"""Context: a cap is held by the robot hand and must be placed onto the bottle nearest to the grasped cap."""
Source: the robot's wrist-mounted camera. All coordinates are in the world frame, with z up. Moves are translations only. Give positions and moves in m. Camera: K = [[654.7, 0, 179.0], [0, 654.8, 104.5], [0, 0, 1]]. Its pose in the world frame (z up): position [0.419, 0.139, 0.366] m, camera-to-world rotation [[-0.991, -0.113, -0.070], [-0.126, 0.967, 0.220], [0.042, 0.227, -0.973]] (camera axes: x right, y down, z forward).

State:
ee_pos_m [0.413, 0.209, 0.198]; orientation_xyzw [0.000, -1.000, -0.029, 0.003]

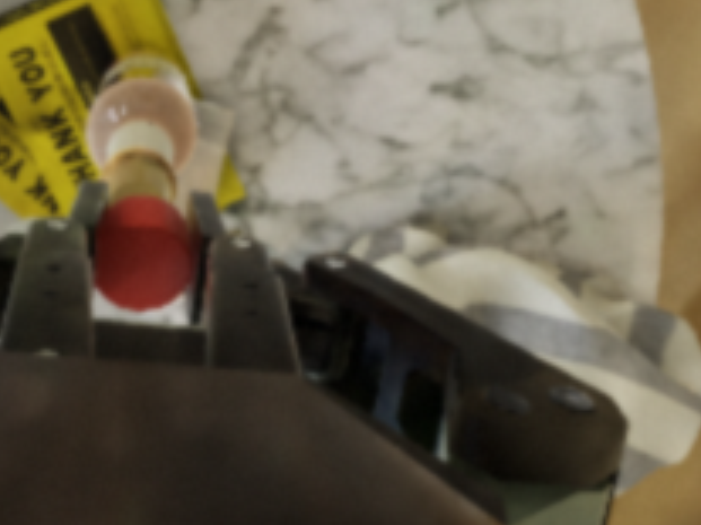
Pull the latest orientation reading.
[0.000, -1.000, -0.029, 0.003]
